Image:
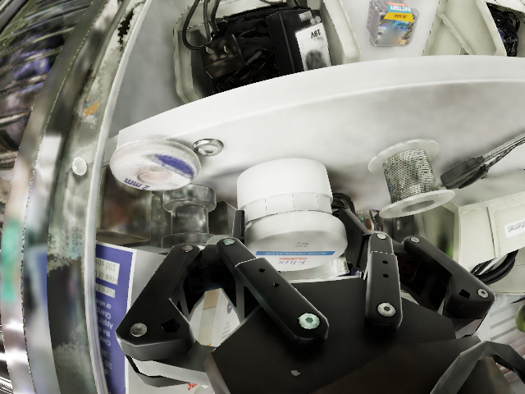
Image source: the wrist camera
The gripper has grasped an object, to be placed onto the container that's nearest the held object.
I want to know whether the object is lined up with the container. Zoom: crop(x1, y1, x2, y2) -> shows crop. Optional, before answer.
crop(180, 150, 370, 340)
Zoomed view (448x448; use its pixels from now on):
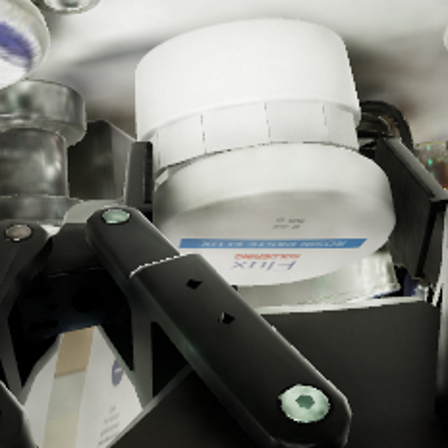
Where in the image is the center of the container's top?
(255, 171)
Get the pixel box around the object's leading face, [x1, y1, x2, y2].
[148, 140, 388, 247]
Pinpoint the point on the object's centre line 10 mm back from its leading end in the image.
(273, 238)
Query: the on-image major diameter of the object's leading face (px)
241 px
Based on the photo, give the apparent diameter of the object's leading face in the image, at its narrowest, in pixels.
104 px
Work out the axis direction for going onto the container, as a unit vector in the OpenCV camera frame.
[-0.10, -0.94, 0.32]
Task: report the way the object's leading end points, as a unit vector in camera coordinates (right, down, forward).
[-0.04, -0.82, 0.57]
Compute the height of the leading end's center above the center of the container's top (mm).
9 mm
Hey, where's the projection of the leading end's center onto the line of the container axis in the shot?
(259, 204)
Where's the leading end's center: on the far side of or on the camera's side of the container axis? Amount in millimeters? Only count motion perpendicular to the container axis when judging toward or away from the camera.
Hard to tell from this view: probably between 6 mm to the camera's side and 5 mm to the far side. I'd look again from closer, or from another side.
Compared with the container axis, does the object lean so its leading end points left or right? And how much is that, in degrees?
Right, 1 degree
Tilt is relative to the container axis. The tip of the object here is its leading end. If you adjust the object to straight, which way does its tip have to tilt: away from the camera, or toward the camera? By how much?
Toward the camera, 16 degrees
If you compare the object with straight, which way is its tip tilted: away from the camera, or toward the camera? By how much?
Away from the camera, 16 degrees
